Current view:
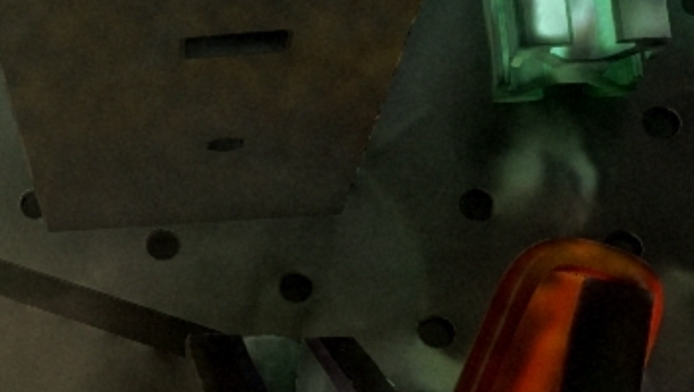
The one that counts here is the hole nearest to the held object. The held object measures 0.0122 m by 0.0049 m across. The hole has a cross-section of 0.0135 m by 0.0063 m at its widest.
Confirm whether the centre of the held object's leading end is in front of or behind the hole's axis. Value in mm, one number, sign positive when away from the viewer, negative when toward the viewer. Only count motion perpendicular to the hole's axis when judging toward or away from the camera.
10.2
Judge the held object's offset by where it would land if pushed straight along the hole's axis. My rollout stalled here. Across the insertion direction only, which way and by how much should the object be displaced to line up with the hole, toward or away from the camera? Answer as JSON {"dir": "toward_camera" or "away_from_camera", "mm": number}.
{"dir": "toward_camera", "mm": 10.2}
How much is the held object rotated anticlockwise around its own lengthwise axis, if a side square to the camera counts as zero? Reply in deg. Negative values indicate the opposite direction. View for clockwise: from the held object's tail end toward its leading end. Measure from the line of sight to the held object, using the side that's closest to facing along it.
-16
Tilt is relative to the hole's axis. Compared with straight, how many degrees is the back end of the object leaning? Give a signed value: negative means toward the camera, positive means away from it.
+3°
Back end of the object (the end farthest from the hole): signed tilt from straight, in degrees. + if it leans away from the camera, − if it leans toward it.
3°
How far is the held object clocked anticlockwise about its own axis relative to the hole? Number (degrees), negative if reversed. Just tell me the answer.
-12
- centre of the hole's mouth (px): (235,44)
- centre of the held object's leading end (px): (256,338)
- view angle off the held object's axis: 80°
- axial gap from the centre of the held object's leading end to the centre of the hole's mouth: 38.2 mm
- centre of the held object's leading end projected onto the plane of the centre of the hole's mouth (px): (236,76)
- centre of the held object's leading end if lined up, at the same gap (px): (257,319)
